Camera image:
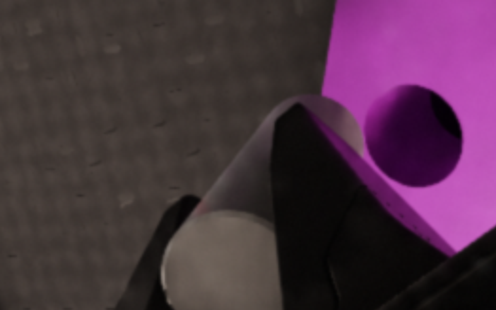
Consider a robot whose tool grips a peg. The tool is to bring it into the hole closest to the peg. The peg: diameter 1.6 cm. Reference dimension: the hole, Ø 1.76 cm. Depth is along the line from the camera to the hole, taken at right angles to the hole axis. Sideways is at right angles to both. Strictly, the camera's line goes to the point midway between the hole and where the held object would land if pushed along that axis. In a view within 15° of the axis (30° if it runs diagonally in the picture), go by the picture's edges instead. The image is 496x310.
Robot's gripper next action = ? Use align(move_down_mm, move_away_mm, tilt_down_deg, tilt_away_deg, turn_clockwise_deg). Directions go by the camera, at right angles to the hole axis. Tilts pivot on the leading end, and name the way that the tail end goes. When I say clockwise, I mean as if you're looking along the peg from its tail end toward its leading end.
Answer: align(6.8, -6.3, -11, 16, 0)
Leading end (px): (312, 144)
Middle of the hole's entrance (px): (412, 136)
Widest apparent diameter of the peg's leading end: 105 px
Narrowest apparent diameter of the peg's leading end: 98 px
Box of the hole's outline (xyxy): [364, 84, 462, 187]
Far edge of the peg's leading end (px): (271, 171)
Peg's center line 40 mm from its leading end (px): (253, 249)
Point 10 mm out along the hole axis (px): (386, 152)
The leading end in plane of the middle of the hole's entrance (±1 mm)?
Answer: No
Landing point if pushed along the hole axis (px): (362, 117)
